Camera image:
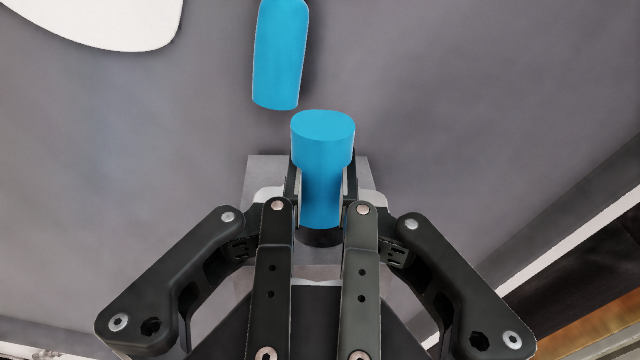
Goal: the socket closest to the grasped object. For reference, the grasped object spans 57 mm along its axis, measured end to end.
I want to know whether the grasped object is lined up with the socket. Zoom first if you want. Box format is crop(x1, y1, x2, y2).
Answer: crop(230, 100, 440, 310)
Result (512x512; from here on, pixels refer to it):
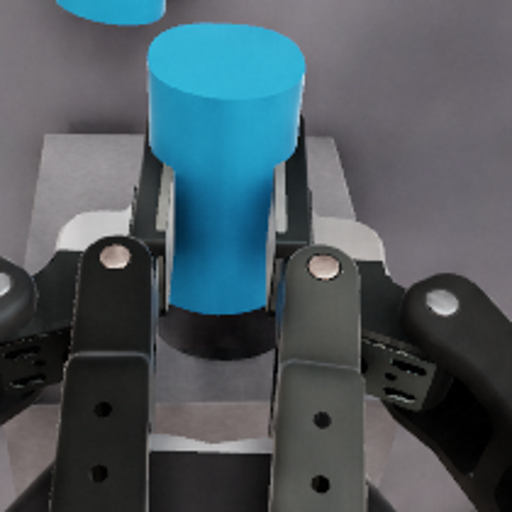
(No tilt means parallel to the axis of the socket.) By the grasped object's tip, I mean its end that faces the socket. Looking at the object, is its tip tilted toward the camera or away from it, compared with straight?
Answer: away
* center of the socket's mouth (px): (221, 318)
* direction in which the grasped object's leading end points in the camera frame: [-0.06, 0.72, 0.69]
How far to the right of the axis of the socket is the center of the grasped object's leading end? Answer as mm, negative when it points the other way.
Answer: -2.0
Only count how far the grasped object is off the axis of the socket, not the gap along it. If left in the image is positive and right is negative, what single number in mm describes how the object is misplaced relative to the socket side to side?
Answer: +2.0 mm
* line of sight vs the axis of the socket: 42°
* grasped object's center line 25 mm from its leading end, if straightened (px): (224, 186)
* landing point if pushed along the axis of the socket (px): (214, 307)
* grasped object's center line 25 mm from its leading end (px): (223, 191)
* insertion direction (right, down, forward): [-0.06, 0.76, 0.64]
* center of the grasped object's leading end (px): (217, 272)
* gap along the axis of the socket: 11.6 mm
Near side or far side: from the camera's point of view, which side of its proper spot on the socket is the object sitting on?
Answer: Far side
